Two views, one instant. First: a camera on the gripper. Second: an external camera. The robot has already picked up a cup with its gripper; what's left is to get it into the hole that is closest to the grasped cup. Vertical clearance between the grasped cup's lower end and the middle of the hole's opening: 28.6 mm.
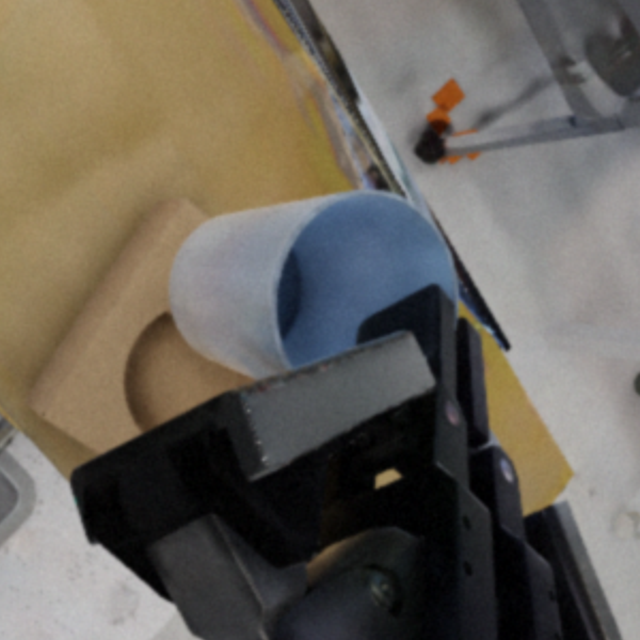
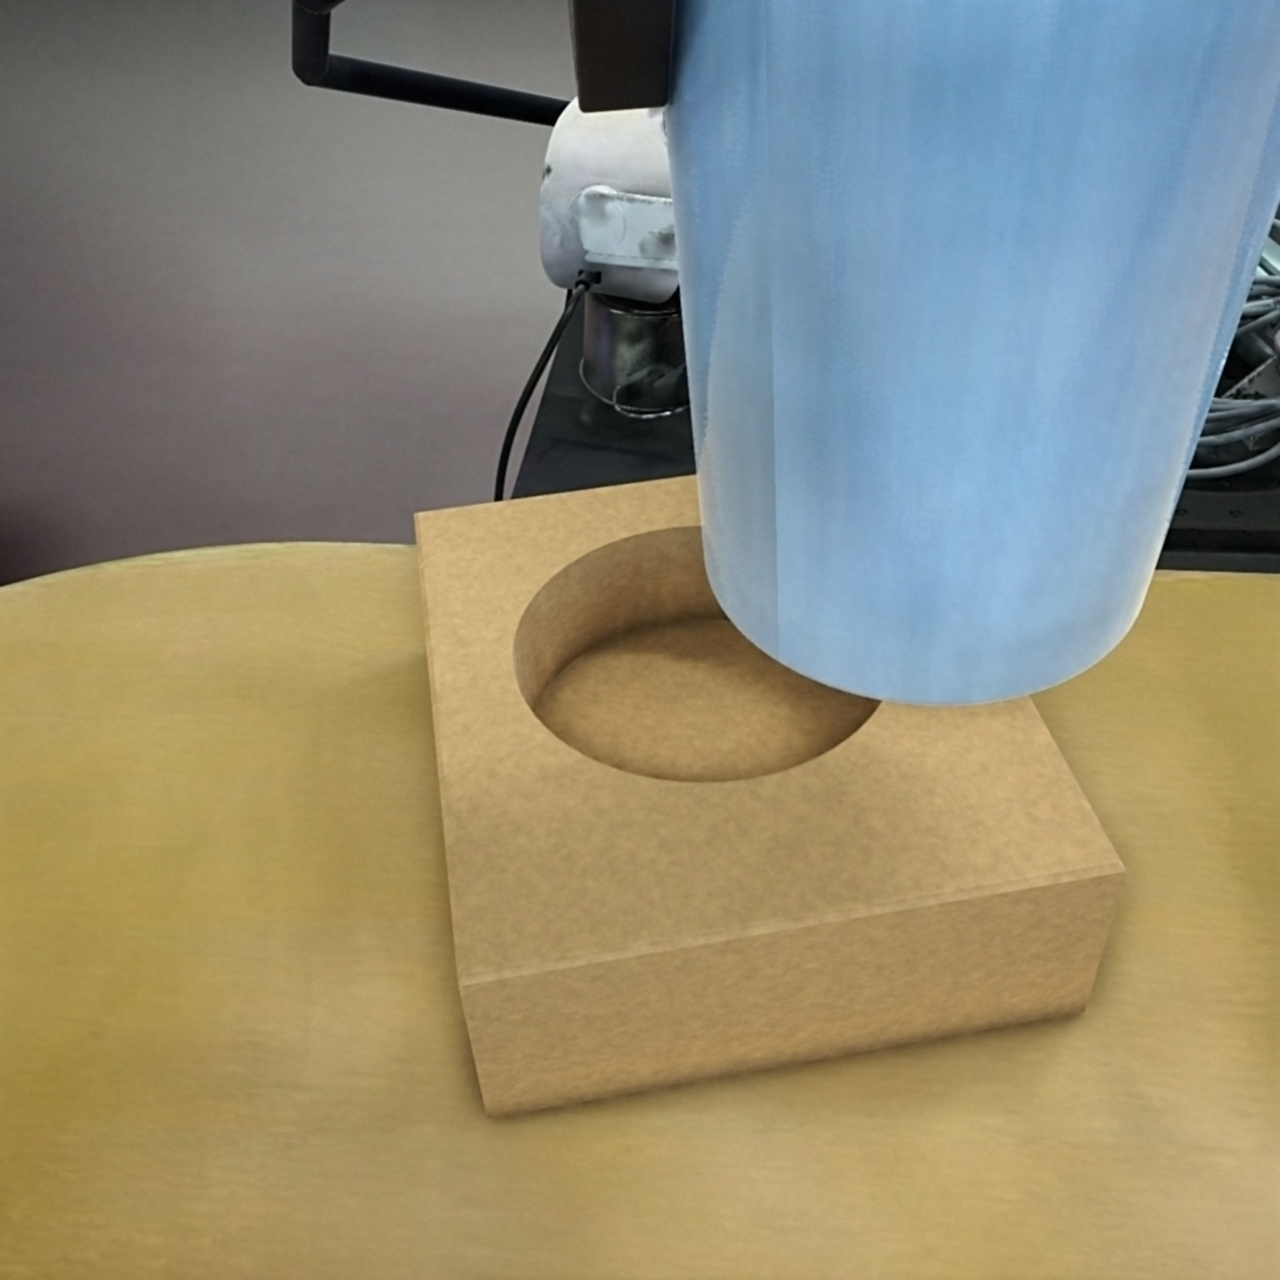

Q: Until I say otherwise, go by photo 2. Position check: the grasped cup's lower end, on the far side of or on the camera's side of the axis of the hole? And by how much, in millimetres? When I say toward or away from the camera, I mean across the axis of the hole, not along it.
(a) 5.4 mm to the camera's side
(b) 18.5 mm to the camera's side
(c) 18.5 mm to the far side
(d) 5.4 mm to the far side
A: b

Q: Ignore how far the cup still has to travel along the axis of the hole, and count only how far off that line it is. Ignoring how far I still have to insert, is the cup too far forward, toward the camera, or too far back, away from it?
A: It's too far forward.

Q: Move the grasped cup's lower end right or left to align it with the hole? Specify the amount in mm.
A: Left, 22.8 mm

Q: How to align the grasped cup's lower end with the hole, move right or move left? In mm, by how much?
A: Left, 22.8 mm
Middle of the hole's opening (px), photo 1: [195, 379]
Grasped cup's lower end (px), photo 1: [236, 289]
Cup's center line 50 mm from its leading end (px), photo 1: [334, 299]
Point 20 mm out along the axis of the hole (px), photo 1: [222, 390]
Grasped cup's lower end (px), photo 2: [919, 559]
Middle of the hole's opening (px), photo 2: [703, 641]
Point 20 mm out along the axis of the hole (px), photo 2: [701, 508]
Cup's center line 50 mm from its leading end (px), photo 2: [981, 26]
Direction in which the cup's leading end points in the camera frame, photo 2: [0.04, 0.74, 0.67]
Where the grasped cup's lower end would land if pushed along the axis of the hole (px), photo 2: [895, 762]
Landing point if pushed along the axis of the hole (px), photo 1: [197, 284]

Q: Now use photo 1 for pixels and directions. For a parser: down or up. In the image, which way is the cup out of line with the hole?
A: up

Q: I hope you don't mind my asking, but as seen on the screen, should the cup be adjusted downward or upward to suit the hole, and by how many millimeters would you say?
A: Downward, 28.5 mm
